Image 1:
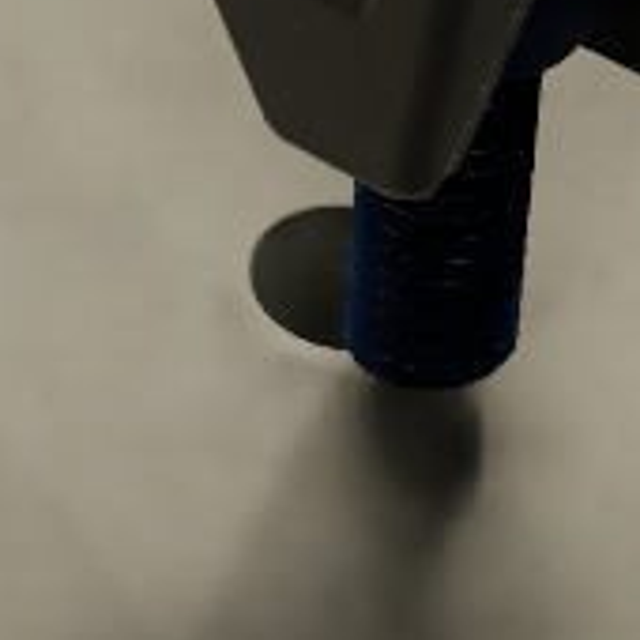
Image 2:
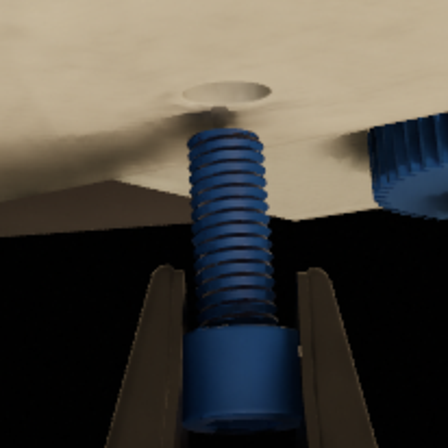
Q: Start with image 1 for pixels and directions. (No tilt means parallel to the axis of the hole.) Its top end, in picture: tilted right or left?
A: left
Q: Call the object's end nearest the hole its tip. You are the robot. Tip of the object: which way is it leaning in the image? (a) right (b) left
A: a
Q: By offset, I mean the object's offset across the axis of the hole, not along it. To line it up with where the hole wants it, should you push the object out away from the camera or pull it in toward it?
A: Push out
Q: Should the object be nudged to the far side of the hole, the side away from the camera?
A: Yes
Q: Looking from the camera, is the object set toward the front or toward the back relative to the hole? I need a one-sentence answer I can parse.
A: It is set toward the front.
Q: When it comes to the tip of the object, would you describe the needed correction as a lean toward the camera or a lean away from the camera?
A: Away
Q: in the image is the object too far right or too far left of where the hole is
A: too far right
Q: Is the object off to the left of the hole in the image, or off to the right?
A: It's off to the right.
